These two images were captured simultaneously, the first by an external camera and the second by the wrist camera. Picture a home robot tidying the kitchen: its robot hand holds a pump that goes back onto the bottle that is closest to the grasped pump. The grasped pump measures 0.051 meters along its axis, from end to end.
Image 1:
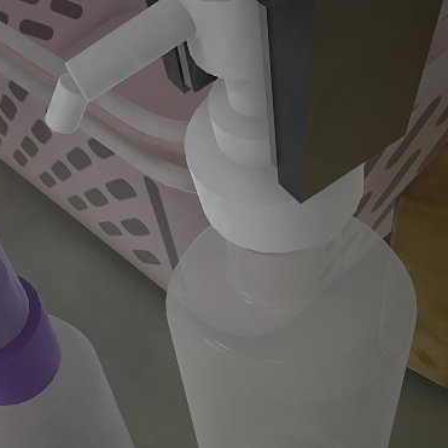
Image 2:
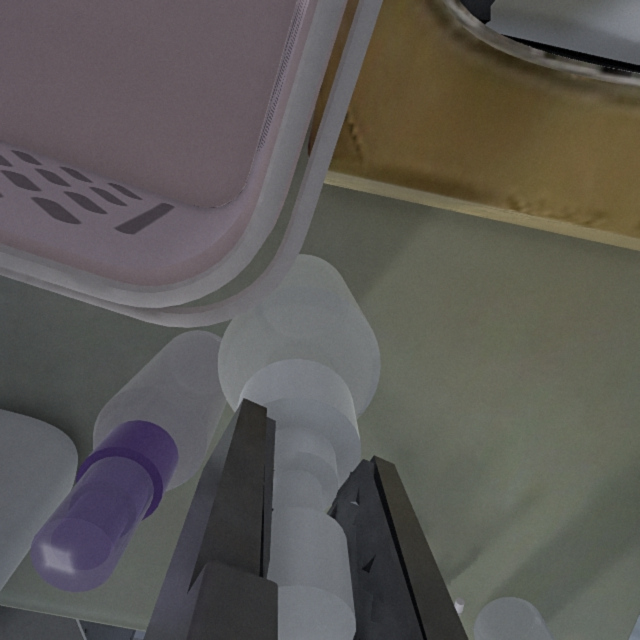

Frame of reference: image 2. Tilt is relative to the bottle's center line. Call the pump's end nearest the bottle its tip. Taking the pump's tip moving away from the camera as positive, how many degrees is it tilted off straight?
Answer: -12°

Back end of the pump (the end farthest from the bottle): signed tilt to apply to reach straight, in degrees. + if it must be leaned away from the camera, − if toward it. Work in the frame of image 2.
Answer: -12°
